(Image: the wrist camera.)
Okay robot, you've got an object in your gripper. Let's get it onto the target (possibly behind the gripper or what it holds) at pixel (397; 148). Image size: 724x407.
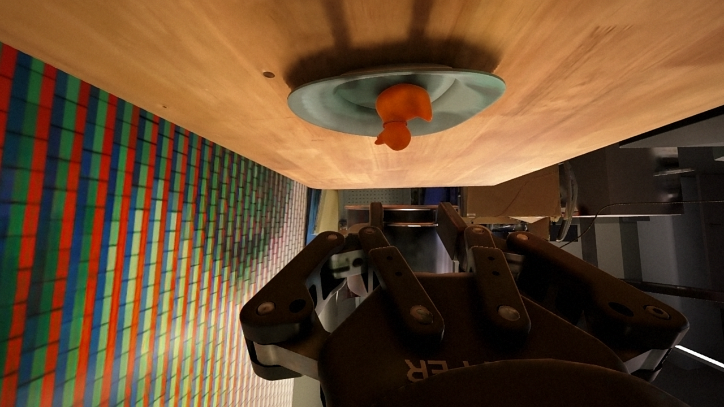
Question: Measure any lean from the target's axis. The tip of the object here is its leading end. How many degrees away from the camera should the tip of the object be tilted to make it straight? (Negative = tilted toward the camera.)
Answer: 5°
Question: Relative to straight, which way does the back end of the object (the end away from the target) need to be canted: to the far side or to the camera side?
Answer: Camera side
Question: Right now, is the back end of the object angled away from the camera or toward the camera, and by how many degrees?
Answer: Away from the camera, 5 degrees
